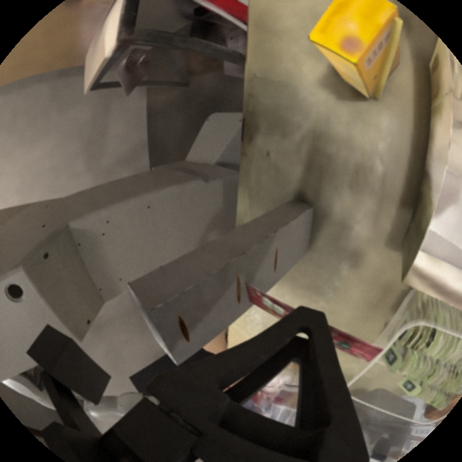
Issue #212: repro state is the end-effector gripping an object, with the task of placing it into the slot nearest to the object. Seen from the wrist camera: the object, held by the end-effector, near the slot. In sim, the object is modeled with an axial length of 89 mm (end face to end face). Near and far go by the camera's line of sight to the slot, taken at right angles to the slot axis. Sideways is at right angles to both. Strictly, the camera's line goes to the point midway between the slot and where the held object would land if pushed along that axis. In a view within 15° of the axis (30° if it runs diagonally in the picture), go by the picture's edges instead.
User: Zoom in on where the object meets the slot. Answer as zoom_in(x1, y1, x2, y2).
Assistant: zoom_in(200, 200, 380, 380)
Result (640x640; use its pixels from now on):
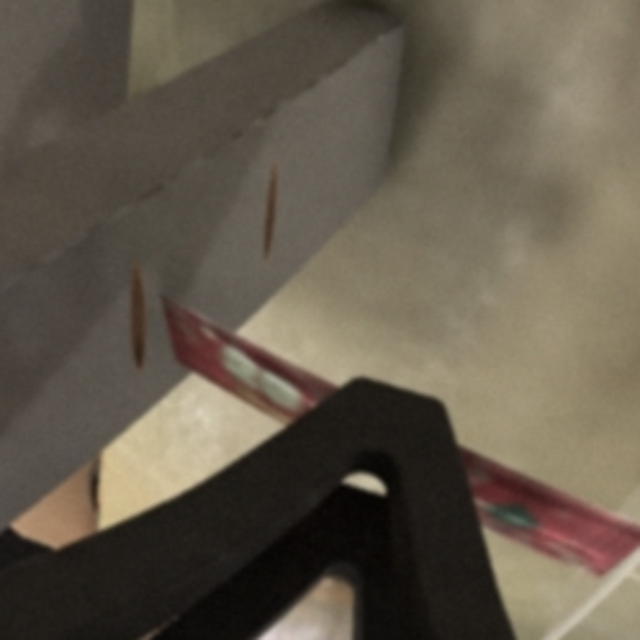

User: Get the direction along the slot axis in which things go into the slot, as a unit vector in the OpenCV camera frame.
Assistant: [-0.72, -0.28, 0.64]

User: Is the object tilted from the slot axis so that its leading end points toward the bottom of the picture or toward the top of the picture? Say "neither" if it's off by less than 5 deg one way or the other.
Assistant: neither

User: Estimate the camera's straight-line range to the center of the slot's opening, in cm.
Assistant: 13.0 cm

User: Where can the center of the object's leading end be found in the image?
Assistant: (167,329)

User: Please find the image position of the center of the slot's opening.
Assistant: (138,322)

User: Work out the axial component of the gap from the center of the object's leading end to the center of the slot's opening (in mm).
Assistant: 5.9

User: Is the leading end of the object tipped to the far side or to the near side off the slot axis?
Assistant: near side

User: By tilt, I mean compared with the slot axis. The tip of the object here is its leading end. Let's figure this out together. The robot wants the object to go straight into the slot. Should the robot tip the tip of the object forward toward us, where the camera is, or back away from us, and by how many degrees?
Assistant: Back away from us, 2 degrees.

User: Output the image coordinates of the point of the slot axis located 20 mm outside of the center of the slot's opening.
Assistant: (226,373)

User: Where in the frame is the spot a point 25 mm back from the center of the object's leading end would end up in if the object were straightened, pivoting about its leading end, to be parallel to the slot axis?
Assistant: (284,394)

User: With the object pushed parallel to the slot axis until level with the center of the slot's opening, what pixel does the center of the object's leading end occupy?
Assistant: (142,315)
